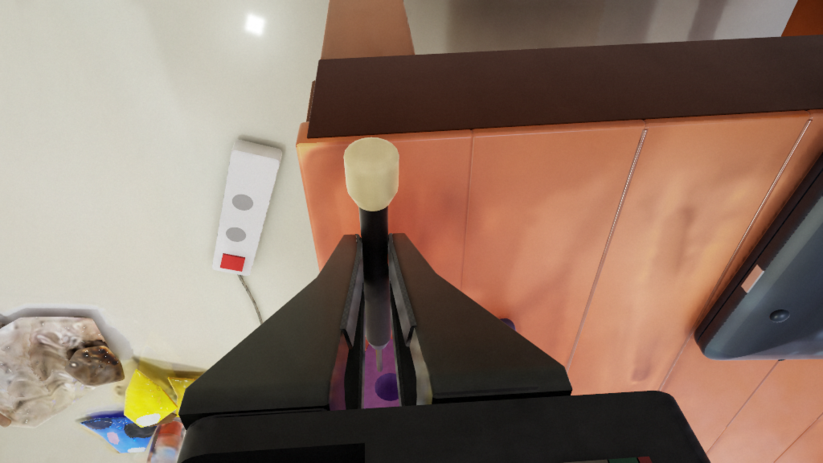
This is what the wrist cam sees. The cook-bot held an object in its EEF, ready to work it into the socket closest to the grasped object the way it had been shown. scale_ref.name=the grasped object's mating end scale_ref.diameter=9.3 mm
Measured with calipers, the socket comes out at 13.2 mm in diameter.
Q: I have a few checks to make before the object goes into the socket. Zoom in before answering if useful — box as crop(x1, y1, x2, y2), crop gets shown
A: crop(310, 300, 460, 450)
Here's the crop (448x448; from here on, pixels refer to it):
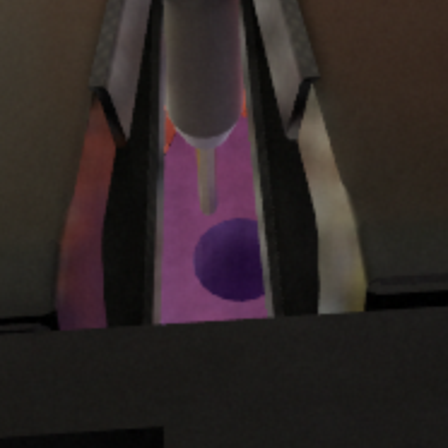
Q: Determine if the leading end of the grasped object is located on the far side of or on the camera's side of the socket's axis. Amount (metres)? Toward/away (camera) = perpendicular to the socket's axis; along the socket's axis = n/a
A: camera's side, 0.0022 m
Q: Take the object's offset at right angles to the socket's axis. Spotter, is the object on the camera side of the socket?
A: Yes
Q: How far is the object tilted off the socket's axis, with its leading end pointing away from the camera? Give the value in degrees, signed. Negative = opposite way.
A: +8
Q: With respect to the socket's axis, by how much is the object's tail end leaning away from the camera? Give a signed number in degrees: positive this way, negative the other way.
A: -8
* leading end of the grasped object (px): [209, 215]
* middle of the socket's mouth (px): [240, 258]
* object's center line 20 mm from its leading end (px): [206, 140]
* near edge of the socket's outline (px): [241, 301]
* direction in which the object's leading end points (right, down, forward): [-0.03, 0.66, 0.75]
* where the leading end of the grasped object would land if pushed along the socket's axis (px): [210, 273]
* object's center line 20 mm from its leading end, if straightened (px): [206, 121]
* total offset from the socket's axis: 0.0046 m
